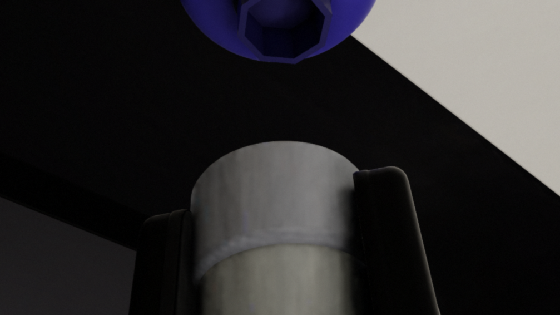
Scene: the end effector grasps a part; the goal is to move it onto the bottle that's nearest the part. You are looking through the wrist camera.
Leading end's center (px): [279, 199]
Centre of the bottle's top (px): [284, 25]
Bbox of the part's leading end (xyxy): [191, 139, 367, 248]
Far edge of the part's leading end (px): [284, 248]
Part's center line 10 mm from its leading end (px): [283, 258]
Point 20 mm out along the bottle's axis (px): [289, 88]
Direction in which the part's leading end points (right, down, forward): [-0.05, -0.75, 0.66]
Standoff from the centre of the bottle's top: 52 mm
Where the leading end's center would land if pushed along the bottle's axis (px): [267, 0]
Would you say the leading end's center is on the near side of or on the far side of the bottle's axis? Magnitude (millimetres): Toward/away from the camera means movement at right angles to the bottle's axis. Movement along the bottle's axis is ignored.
6 mm to the near side
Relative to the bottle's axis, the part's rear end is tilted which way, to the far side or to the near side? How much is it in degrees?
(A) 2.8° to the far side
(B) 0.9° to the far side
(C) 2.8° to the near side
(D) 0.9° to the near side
A
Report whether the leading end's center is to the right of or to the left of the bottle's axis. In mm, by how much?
3 mm left
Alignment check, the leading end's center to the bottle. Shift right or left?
Right
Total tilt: 2.8°
